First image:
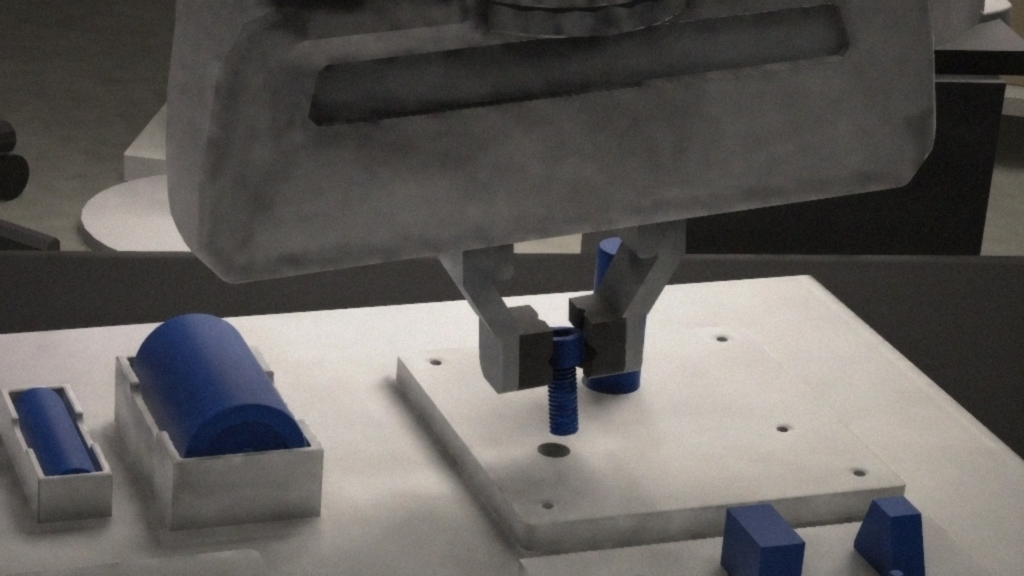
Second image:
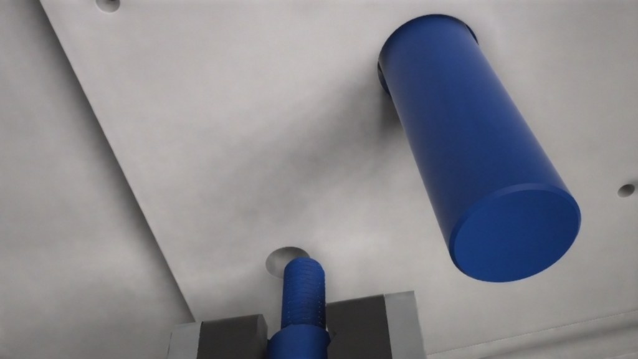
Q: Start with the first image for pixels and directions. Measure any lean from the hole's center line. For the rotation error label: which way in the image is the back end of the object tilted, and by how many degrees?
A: Left, 7.1°
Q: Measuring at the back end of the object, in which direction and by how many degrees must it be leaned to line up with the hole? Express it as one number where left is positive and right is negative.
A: -7.1°
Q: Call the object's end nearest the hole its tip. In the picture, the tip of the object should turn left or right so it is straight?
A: left
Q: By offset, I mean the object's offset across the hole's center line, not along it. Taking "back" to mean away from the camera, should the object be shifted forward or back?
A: forward
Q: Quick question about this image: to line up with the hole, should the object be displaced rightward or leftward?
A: It should be displaced leftward.
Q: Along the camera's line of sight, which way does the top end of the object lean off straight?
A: Away from the camera
